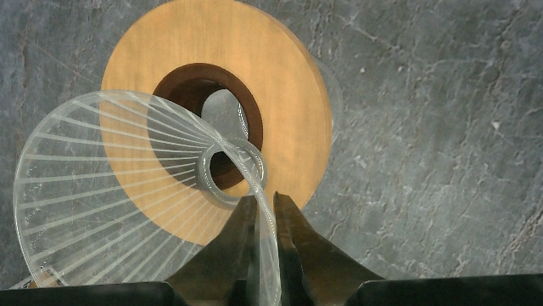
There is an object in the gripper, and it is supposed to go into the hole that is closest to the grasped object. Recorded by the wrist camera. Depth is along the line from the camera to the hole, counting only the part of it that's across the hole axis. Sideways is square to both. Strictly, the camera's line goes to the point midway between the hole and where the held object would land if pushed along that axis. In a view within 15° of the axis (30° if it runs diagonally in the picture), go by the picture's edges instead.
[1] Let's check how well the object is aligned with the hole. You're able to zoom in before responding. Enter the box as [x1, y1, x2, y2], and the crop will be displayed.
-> [30, 6, 330, 306]
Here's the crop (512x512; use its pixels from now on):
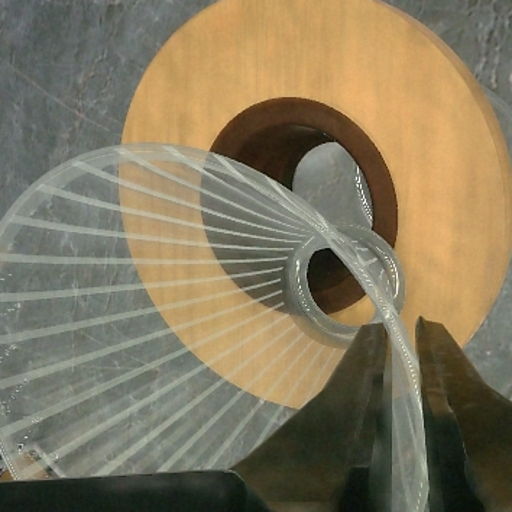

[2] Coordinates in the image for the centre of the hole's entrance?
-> (294, 210)

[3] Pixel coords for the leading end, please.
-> (349, 281)

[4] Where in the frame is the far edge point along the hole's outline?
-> (231, 242)

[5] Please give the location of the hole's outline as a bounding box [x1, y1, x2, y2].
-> [222, 126, 370, 290]

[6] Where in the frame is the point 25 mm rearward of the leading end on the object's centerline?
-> (309, 311)

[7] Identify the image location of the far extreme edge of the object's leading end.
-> (302, 302)

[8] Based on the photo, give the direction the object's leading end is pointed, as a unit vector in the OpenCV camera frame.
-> [0.32, -0.26, 0.91]

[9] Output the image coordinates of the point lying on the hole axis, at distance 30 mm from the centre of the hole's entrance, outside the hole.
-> (235, 231)

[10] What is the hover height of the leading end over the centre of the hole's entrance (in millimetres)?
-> 1.3

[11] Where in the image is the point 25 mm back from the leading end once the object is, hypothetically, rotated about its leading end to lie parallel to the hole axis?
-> (307, 307)

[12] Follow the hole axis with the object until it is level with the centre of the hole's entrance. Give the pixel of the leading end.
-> (351, 280)

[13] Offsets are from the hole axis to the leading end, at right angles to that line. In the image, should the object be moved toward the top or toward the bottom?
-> Top

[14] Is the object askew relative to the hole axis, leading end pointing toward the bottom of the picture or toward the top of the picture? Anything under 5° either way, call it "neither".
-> neither

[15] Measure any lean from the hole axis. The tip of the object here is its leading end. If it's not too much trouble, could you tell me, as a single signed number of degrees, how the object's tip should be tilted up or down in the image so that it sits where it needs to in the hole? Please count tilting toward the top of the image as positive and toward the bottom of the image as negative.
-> -2°

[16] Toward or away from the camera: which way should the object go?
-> Away from the camera
